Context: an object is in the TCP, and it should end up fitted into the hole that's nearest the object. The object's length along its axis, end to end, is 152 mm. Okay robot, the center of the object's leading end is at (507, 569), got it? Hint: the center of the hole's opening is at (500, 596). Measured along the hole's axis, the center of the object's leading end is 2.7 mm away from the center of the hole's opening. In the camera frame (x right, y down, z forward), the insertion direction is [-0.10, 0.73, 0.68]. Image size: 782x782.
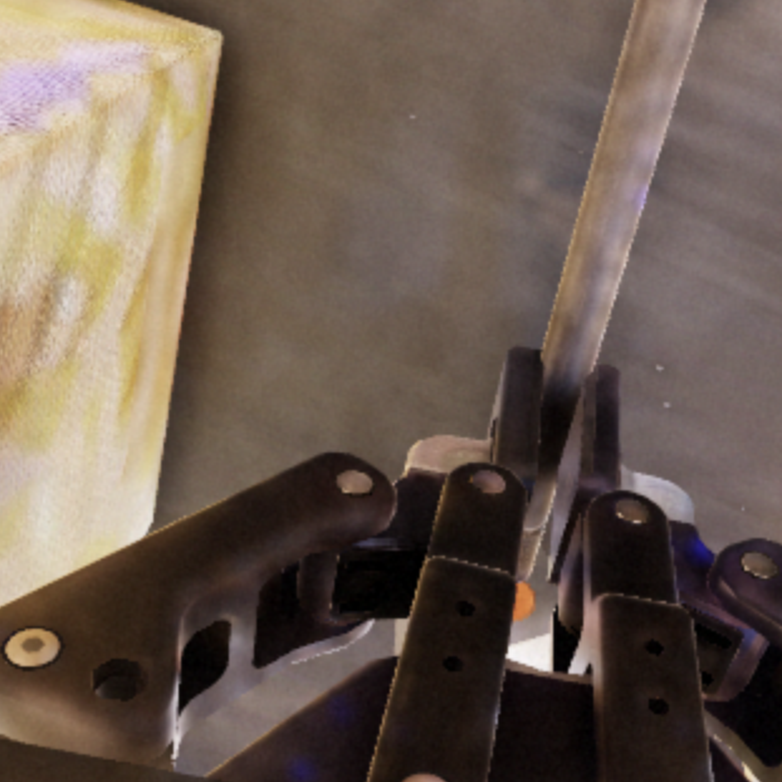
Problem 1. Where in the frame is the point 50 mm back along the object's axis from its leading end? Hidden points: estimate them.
(566, 363)
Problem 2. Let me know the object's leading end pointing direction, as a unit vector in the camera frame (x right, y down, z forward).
[-0.20, 0.74, 0.64]
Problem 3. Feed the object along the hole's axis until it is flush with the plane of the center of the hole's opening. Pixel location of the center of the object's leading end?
(506, 579)
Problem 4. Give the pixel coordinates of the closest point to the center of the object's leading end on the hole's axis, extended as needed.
(501, 587)
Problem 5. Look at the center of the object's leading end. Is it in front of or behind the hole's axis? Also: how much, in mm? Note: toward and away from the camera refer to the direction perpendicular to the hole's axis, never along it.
behind, 5 mm
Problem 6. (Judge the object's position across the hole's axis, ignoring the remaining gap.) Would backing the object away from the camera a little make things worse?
Yes
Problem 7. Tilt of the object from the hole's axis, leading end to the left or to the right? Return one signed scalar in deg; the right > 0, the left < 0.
-5
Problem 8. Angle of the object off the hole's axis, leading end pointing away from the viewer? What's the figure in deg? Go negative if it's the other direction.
-3
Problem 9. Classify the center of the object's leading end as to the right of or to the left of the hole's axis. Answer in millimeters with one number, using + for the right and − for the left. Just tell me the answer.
1
